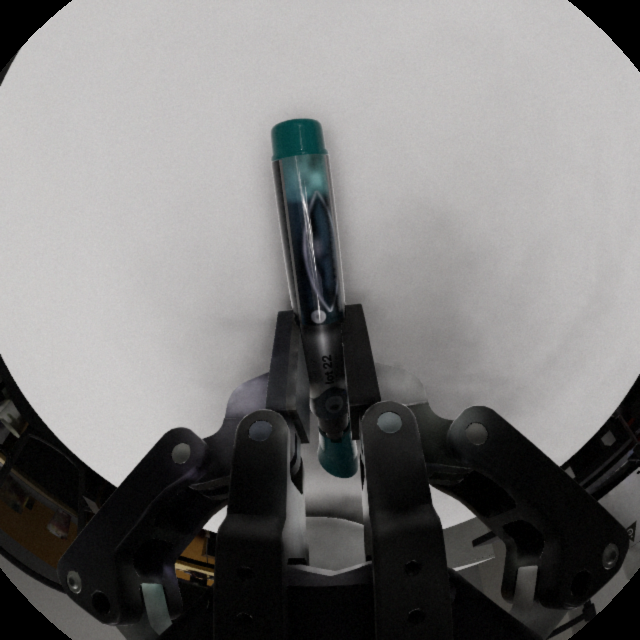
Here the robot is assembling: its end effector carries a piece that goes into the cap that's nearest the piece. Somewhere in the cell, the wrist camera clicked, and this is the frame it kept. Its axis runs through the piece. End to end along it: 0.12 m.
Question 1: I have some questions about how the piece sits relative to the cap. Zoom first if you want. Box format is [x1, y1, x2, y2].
[280, 370, 400, 490]
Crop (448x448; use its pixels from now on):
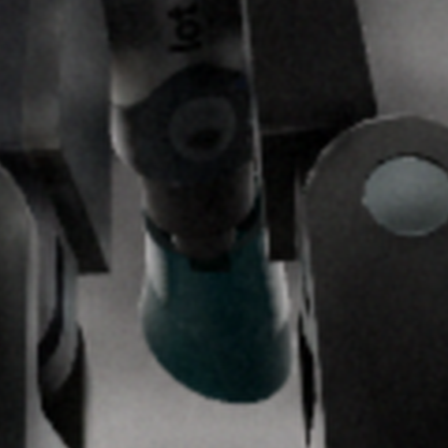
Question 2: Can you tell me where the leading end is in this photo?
(214, 265)
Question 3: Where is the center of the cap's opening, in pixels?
(207, 206)
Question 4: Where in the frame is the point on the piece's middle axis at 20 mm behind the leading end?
(201, 153)
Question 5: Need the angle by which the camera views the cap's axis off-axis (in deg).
38
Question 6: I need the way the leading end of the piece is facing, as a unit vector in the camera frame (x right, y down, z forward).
[0.11, 0.88, 0.46]
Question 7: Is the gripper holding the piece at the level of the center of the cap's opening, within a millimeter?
Yes
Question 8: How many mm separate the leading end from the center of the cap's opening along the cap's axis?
0.8 mm
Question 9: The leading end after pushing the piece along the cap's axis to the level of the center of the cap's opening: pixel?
(215, 268)
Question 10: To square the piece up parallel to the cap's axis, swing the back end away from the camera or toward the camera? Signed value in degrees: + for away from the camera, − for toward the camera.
-3
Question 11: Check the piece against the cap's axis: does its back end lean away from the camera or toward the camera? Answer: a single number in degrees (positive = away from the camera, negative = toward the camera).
3
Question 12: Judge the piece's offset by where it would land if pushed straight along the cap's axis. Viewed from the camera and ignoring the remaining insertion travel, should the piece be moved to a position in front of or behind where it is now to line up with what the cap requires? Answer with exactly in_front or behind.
behind
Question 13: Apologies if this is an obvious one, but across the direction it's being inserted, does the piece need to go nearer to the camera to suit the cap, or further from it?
further
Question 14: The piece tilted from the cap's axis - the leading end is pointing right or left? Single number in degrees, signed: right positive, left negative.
-1
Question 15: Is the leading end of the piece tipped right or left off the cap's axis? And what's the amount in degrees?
1 deg left
